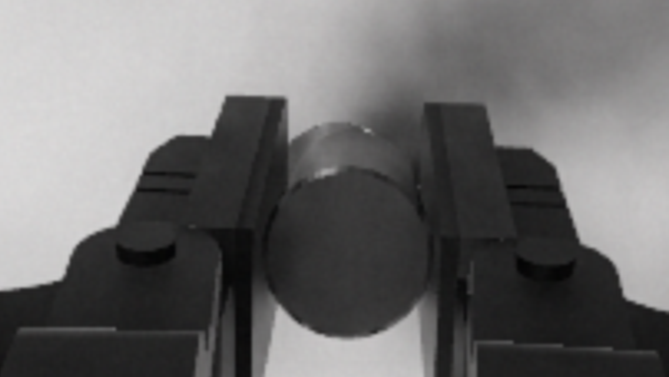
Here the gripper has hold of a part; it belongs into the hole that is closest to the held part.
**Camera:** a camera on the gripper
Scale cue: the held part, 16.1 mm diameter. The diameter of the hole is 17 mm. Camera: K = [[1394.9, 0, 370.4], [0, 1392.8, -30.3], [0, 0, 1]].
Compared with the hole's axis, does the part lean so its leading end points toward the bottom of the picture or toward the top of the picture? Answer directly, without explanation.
down
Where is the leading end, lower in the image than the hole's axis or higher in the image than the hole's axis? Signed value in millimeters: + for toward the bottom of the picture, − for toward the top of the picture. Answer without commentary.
-0.2
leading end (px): [353, 192]
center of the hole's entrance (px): [337, 189]
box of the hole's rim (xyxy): [271, 123, 403, 253]
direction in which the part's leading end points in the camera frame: [0.00, 0.04, 1.00]
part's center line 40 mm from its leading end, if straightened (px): [350, 271]
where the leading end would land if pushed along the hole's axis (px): [353, 187]
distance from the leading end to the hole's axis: 2.0 mm
